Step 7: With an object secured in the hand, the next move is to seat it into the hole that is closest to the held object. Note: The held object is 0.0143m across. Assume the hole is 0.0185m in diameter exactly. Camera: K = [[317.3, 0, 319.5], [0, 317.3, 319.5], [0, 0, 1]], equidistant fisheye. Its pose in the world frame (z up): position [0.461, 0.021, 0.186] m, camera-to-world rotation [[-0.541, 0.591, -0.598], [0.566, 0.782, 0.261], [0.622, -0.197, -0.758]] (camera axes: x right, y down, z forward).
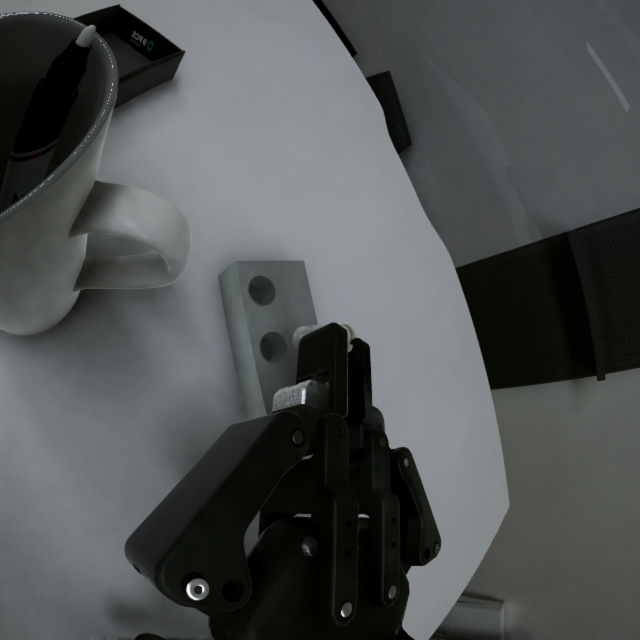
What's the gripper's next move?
Swing the object's rear end 5 deg toward the top of the picture and 3 deg nearer to the camera, pivoting on its leading end. Shift the object 4.6 mm further from the camera. Then guide it straight in.

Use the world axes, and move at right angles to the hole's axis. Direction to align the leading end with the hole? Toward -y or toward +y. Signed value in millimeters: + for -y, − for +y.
-1.6

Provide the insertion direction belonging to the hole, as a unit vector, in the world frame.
[0.00, 0.00, -1.00]

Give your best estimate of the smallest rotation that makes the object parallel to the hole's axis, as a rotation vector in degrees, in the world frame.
[6, 0, 0]

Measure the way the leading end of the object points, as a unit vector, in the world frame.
[-0.01, -0.11, -0.99]
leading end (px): (303, 341)
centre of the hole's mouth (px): (273, 347)
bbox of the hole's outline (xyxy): [259, 331, 287, 363]
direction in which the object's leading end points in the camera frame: [-0.68, 0.11, 0.73]
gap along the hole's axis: 35.8 mm
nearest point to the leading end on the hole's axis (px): (310, 338)
